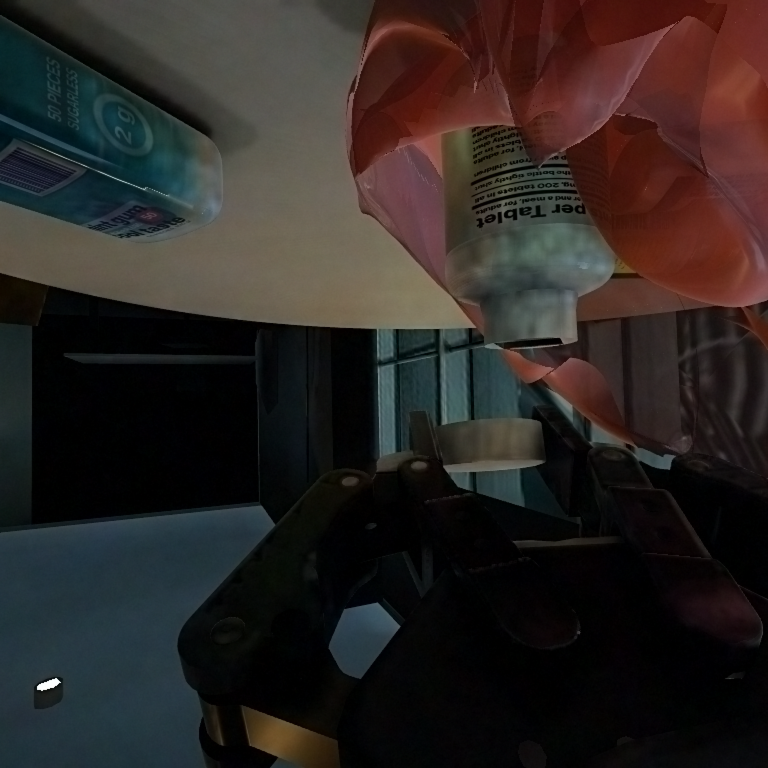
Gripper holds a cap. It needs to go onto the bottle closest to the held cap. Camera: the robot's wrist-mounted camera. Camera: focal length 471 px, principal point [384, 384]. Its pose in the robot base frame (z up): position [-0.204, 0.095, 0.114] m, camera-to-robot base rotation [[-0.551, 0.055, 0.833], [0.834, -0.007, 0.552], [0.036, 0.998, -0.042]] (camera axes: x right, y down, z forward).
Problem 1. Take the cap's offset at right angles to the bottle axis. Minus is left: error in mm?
-17 mm

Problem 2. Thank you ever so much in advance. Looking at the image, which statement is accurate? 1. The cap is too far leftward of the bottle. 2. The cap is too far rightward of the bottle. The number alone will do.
1

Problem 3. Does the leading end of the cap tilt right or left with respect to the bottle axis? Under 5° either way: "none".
none

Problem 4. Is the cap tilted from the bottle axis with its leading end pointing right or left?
left

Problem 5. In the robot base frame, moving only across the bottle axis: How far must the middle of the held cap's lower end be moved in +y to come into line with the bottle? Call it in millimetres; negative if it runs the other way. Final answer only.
14

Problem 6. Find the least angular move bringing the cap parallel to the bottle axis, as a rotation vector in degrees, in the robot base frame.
[-7, 11, 0]

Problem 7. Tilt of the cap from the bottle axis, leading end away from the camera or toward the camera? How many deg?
away, 12°

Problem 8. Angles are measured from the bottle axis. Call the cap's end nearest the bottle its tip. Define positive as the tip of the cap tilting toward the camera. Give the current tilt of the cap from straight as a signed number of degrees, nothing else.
-12

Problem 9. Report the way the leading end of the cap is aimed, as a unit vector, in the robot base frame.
[0.19, 0.11, -0.97]

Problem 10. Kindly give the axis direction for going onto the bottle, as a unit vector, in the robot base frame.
[0.00, 0.00, -1.00]
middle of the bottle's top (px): [529, 343]
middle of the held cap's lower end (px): [482, 429]
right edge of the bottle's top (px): [577, 340]
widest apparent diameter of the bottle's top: 93 px
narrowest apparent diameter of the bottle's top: 10 px
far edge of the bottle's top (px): [527, 348]
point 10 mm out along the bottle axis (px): [531, 372]
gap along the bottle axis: 29 mm
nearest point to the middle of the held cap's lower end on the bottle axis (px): [533, 427]
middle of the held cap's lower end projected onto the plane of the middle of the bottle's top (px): [478, 346]
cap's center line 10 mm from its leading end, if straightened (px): [483, 458]
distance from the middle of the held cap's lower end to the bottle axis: 18 mm
